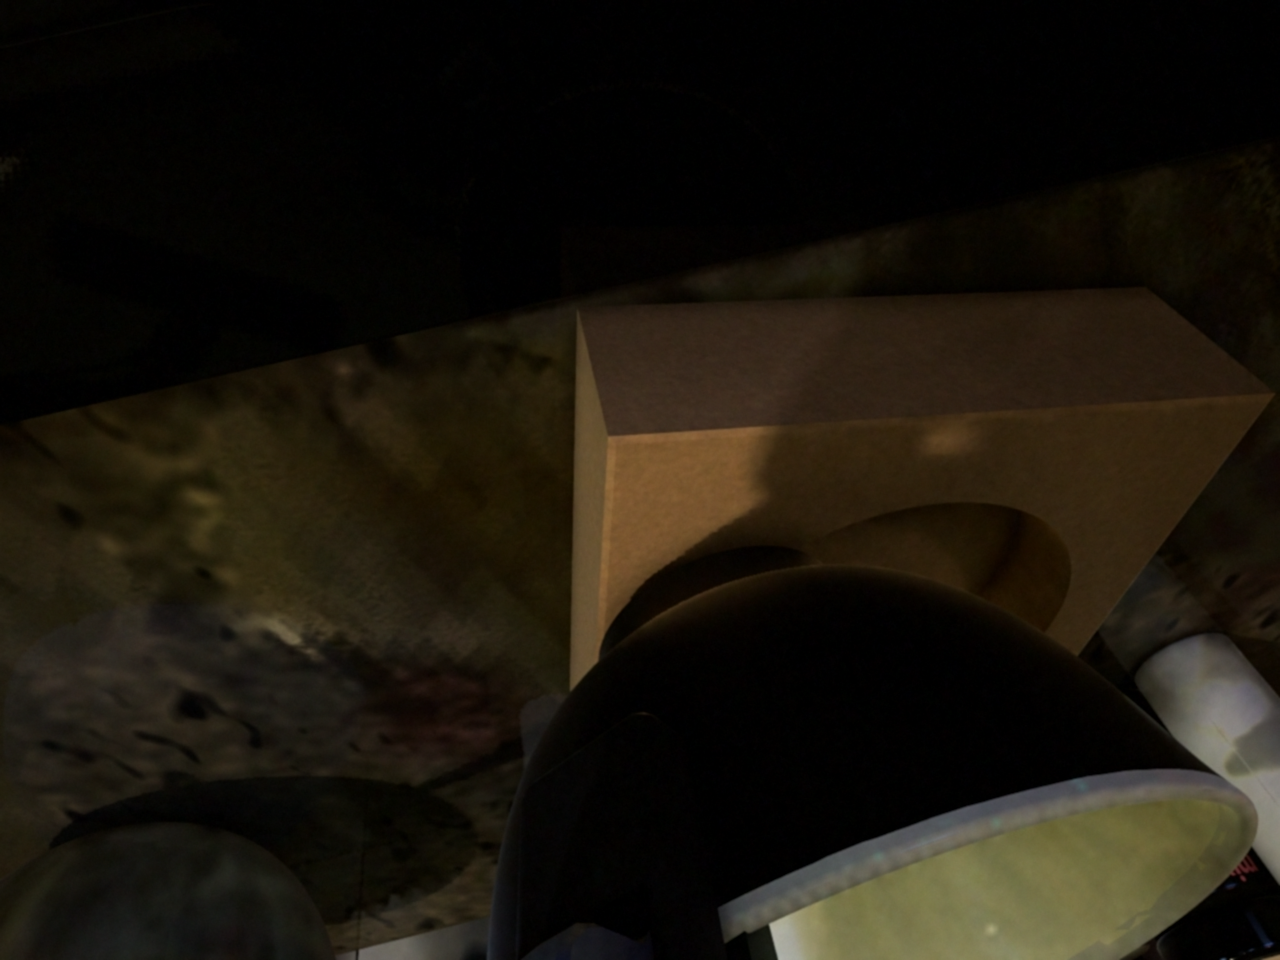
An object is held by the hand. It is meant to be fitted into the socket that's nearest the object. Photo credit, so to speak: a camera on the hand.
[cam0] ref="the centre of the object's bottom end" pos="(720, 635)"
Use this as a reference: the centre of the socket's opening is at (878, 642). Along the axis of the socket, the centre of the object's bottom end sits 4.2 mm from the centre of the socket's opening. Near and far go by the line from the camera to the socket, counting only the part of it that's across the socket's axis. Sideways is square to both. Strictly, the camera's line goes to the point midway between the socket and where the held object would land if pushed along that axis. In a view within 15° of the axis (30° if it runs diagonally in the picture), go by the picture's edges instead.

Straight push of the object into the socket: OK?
Not yet. Tilt the object's tail end 5.2° to the left, pivoting on its leading end. Move the object 30.9 mm to the right and 31.2 mm further from the camera. Then guide it straight in.

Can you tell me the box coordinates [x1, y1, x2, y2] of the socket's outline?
[688, 502, 1071, 745]

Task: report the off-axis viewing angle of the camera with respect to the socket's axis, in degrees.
60.7

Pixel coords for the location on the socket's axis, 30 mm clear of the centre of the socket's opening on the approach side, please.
(936, 764)

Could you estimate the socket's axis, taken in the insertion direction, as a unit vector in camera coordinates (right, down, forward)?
[-0.18, -0.68, 0.71]

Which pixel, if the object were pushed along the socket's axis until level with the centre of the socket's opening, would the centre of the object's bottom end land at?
(715, 619)

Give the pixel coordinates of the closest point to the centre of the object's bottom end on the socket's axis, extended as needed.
(885, 657)
